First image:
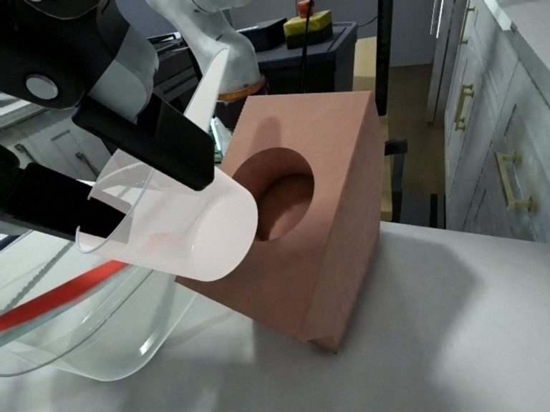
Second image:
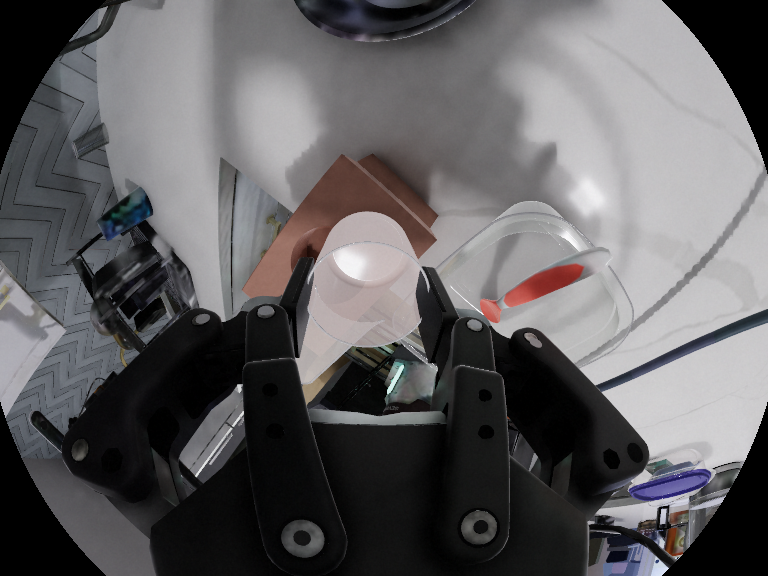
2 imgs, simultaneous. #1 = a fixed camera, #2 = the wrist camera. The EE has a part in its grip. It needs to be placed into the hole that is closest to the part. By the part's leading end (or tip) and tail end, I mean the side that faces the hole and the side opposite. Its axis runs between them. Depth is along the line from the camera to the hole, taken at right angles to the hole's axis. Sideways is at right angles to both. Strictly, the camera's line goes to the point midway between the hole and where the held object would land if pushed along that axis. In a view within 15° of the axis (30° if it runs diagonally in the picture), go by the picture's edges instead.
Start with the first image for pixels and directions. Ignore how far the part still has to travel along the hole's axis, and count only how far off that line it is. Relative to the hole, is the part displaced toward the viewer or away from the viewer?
Away from the viewer
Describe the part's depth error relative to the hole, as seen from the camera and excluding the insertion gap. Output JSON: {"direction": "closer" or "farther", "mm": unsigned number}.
{"direction": "farther", "mm": 4.1}
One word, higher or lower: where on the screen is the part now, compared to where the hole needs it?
lower
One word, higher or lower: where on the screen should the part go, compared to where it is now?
higher
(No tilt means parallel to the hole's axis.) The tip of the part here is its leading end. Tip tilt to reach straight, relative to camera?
13° away from the camera.
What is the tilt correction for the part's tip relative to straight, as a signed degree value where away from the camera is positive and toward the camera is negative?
+13°
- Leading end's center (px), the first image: (223, 233)
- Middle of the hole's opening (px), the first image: (266, 191)
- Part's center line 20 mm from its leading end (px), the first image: (186, 215)
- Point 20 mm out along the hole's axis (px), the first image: (242, 173)
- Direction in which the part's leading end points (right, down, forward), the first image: [0.60, 0.41, 0.68]
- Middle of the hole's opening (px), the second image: (328, 266)
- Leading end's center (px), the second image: (367, 250)
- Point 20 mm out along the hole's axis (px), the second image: (317, 277)
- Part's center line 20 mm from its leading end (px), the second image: (367, 267)
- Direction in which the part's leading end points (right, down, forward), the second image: [-0.05, -0.52, 0.85]
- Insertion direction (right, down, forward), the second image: [0.08, -0.35, 0.93]
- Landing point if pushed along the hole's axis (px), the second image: (368, 247)
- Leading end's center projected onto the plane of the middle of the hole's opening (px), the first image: (231, 236)
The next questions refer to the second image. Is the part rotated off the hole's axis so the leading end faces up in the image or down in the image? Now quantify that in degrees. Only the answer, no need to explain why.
11 degrees up
